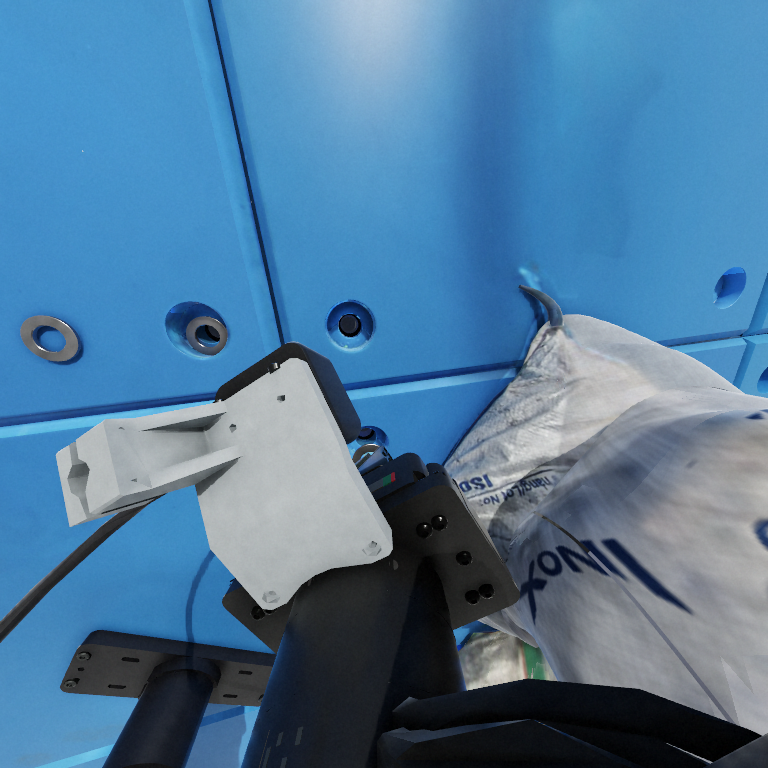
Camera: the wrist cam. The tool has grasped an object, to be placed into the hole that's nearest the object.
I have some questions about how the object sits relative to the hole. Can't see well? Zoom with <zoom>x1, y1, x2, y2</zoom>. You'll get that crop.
<zoom>300, 390, 410, 500</zoom>
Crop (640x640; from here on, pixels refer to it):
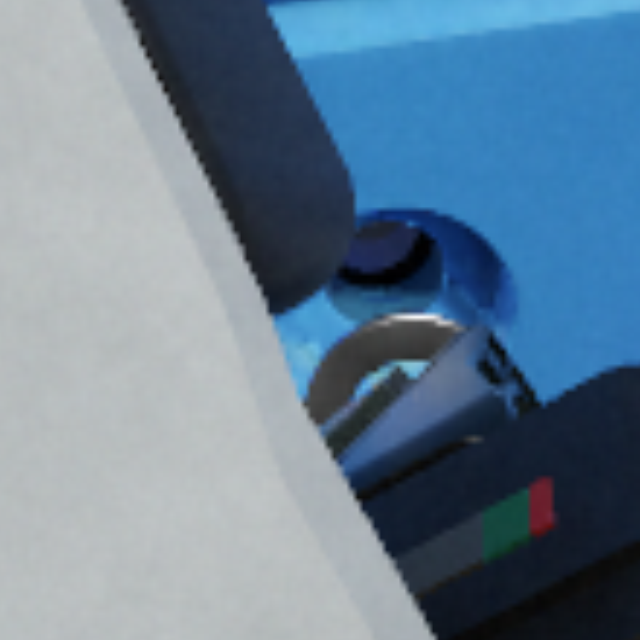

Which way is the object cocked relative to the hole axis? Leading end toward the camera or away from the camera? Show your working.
Leading end at [409, 412]
10 mm back along its center line: [411, 445]
If it were straight, that would be at [417, 455]
The difference has a component of 10.9 px toward the camera
At about 6.41 px/mm, that's 10.9 / 6.41 = 1.7 mm
Its back end leans asin(1.7 / 10) = 10° that way, so its leading end points away from the camera
=> Away

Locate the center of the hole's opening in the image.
[394, 321]

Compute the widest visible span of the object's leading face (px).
214 px

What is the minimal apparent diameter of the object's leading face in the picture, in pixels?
201 px

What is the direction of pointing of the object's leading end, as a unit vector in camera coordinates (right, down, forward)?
[-0.09, -0.11, 0.99]

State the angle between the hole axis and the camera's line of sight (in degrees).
31 deg

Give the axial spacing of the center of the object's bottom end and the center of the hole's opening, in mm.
27.3 mm

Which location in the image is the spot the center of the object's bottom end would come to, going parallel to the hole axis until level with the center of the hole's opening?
[391, 313]

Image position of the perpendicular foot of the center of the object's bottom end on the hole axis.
[413, 422]
